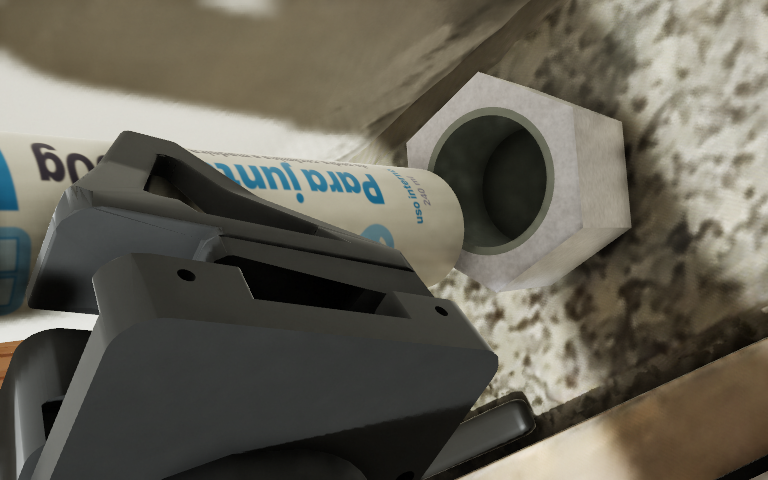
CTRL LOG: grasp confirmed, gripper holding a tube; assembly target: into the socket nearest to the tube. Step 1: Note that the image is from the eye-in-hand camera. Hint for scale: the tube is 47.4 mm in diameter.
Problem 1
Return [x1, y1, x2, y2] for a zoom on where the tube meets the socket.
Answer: [150, 0, 560, 410]
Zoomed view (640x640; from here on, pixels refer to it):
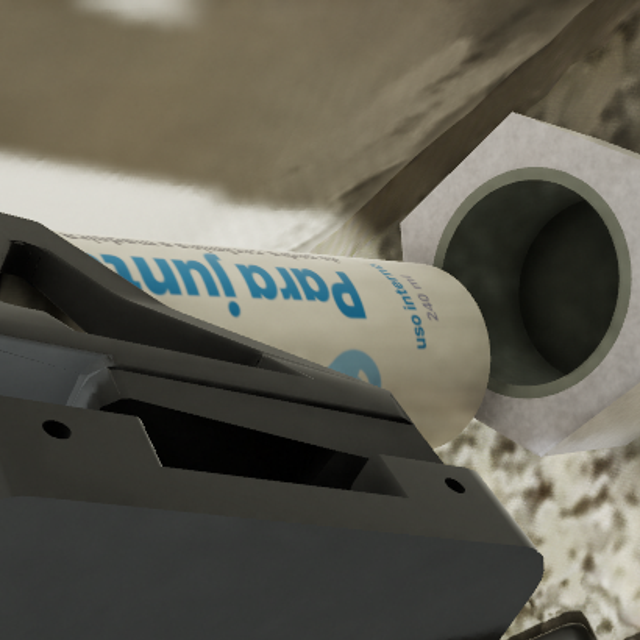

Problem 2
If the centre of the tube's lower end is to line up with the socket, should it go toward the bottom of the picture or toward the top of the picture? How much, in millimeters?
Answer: Up, 19.4 mm

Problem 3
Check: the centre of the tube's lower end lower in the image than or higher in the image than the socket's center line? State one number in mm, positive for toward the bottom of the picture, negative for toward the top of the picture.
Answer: 19.4

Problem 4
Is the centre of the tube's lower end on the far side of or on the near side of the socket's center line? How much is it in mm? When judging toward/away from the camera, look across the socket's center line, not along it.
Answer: Far side, 28.3 mm

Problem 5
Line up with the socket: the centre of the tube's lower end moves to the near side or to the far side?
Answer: Near side

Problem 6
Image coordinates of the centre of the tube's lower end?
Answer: (410, 357)

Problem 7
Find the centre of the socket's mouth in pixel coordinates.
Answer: (524, 283)

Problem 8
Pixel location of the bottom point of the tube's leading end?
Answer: (407, 451)

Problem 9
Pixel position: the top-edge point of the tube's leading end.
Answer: (414, 263)

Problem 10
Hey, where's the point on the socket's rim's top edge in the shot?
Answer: (529, 179)

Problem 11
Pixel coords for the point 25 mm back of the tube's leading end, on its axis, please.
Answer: (346, 358)

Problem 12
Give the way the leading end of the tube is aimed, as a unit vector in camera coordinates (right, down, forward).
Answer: [0.63, -0.02, 0.78]

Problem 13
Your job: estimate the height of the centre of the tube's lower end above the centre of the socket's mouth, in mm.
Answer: 6.6 mm

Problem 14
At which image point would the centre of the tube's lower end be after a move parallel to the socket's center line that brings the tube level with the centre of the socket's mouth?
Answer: (426, 357)

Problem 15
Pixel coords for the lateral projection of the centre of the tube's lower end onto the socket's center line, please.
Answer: (510, 281)
